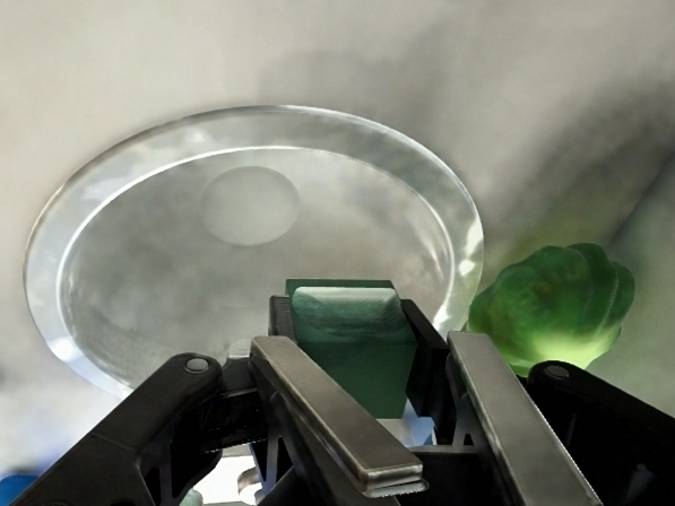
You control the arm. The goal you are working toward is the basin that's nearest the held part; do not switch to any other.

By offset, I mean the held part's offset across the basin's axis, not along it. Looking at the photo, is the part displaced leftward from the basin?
No

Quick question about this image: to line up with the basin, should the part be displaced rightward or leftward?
It should be displaced leftward.

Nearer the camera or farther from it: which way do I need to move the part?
Farther from it.

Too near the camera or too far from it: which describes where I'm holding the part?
Too near the camera.

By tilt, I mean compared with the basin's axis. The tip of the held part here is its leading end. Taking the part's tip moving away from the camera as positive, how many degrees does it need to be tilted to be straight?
-16°
